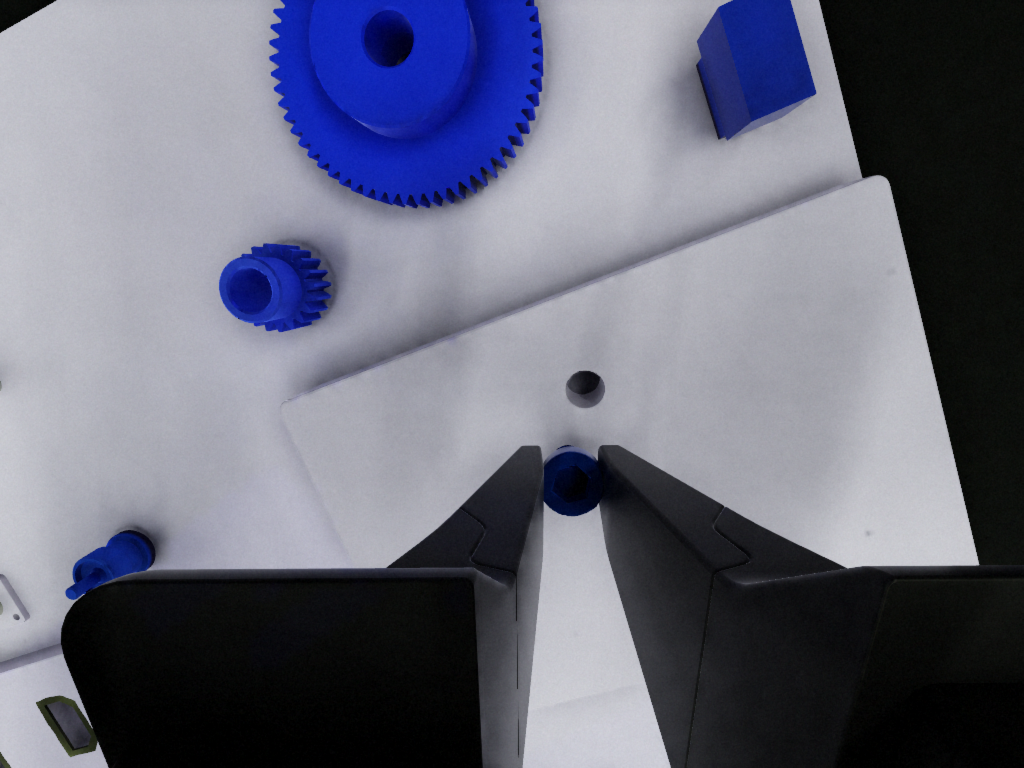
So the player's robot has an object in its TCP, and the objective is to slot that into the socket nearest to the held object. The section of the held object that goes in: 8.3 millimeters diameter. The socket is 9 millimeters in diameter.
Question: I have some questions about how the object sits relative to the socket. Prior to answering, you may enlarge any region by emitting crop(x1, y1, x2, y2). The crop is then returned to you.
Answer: crop(430, 330, 730, 630)
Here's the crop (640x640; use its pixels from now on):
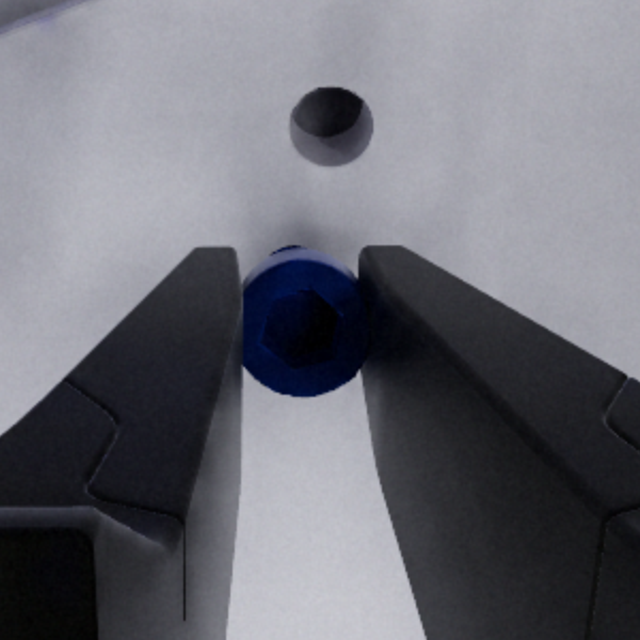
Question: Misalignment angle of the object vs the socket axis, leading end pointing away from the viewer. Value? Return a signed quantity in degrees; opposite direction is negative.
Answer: 12
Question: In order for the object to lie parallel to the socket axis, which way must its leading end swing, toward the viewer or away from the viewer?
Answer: Toward
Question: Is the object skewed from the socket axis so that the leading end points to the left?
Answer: Yes
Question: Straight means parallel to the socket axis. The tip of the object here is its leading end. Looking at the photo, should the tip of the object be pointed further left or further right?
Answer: It should be pointed further right.
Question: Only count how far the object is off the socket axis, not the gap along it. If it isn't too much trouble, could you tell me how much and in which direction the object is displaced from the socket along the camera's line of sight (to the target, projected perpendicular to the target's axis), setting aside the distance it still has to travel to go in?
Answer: 17 mm away from the camera
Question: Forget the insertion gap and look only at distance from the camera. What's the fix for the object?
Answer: Move it toward the camera.
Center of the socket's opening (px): (331, 127)
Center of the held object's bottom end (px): (294, 280)
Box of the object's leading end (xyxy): [258, 245, 330, 315]
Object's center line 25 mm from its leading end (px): (303, 323)
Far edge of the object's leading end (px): (298, 315)
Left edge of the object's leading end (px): (258, 283)
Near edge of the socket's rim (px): (327, 87)
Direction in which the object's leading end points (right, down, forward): [0.07, -0.01, 1.00]
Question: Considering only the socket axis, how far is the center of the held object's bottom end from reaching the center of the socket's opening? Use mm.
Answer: Unclear when looking along the axis: roughly 0 to 4 mm. A look from the side would help.
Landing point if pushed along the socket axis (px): (294, 275)
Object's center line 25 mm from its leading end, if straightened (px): (298, 377)
